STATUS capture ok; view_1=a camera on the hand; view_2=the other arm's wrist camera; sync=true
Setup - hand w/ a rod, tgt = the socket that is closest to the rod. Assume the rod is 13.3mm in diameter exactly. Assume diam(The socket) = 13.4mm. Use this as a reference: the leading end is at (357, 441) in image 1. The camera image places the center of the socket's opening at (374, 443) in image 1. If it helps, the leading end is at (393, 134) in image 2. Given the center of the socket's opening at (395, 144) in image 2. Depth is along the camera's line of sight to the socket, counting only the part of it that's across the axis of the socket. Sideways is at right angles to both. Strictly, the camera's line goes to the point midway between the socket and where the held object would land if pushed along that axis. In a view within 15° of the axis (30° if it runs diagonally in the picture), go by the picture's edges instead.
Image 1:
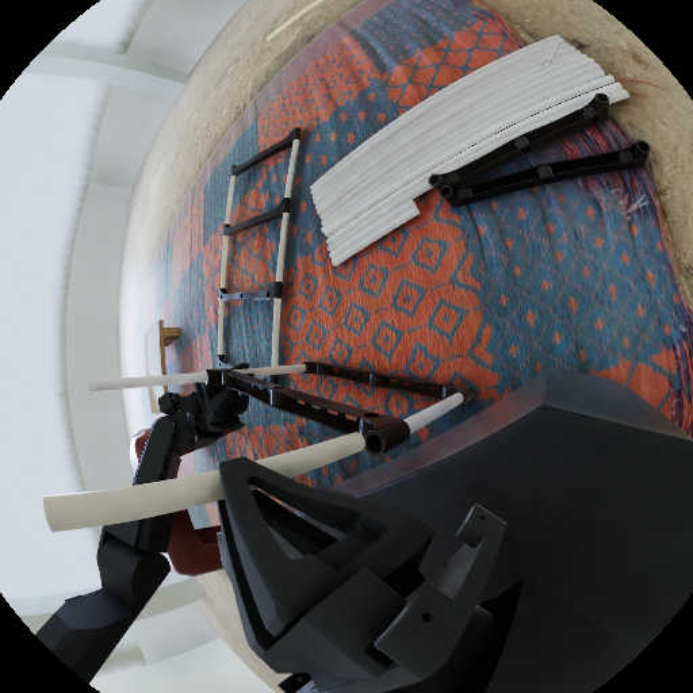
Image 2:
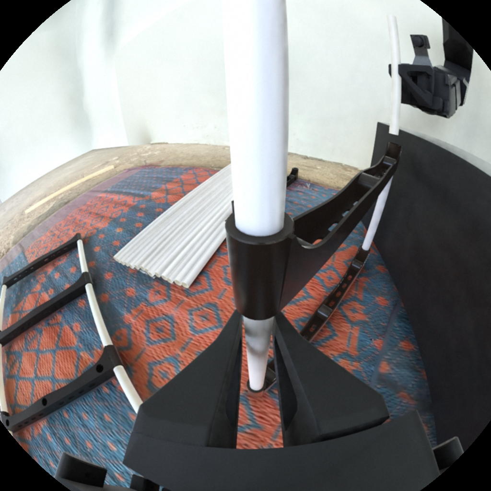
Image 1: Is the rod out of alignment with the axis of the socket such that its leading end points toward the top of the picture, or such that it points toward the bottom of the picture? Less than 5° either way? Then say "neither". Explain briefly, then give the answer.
Leading end at (357, 441)
50 mm back along its center line: (301, 461)
If it were straight, that would be at (299, 464)
The difference has a component of 2.7 px toward the top of the picture
At about 1.81 px/mm, that's 2.7 / 1.81 = 1.5 mm
Its rear end leans asin(1.5 / 50) = 2° that way, so its leading end points toward the bottom of the picture
So: neither
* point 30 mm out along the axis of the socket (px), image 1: (346, 456)
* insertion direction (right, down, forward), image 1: [0.65, -0.02, 0.76]
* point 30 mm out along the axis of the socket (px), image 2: (398, 123)
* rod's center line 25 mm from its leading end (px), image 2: (395, 116)
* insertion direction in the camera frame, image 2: [0.05, 0.77, 0.64]
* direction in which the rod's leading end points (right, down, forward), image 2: [0.07, 0.80, 0.59]
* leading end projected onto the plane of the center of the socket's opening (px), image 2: (392, 143)
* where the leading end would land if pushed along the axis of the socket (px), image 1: (369, 436)
